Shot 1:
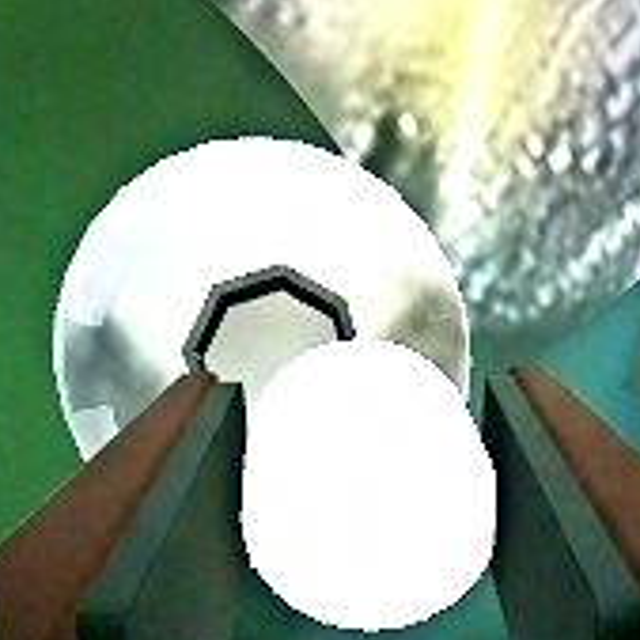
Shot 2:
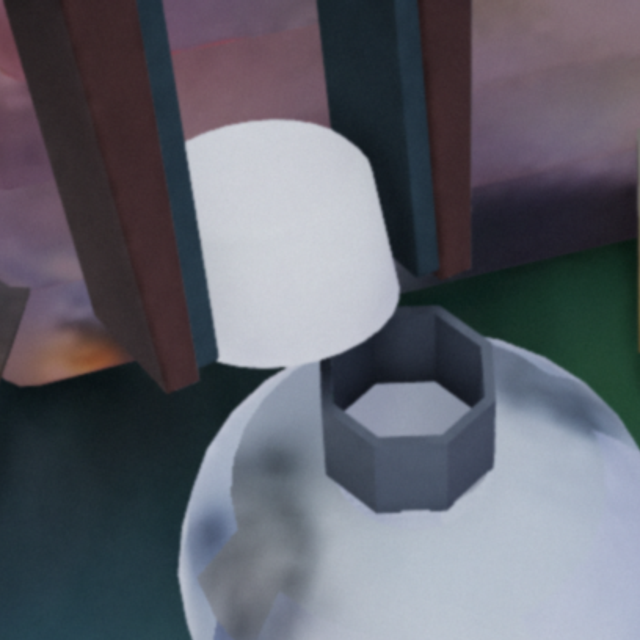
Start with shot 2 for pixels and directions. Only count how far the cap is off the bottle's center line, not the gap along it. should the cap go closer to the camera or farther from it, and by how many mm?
closer to the camera, 6 mm

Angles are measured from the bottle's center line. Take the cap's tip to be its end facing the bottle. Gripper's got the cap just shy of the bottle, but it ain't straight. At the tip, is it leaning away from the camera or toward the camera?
Toward

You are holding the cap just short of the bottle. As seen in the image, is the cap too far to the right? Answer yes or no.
No

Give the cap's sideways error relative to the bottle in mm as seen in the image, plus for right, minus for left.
-15 mm

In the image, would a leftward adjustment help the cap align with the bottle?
No

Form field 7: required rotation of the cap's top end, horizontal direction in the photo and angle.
Right, 5°
